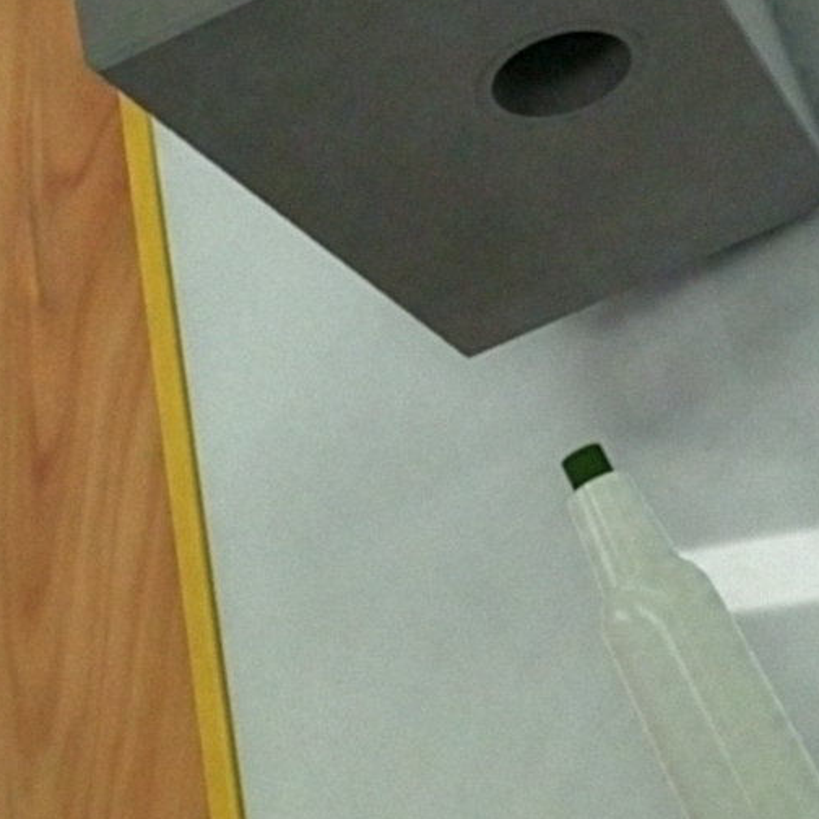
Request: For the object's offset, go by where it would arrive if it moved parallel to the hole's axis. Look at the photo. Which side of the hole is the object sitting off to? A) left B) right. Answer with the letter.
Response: A
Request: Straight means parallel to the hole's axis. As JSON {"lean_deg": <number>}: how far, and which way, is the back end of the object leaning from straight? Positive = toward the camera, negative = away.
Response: {"lean_deg": -5}
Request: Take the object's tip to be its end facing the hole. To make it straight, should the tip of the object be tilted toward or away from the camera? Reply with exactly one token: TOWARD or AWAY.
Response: AWAY
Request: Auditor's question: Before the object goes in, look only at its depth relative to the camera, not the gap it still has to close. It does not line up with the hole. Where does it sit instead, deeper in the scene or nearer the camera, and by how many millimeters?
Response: Nearer the camera, 3.0 mm
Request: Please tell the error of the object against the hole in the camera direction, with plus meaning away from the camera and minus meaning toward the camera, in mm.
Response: -3.0 mm
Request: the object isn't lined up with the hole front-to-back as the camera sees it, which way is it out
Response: forward, toward the camera
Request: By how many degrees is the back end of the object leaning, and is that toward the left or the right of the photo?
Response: 10°, toward the right.
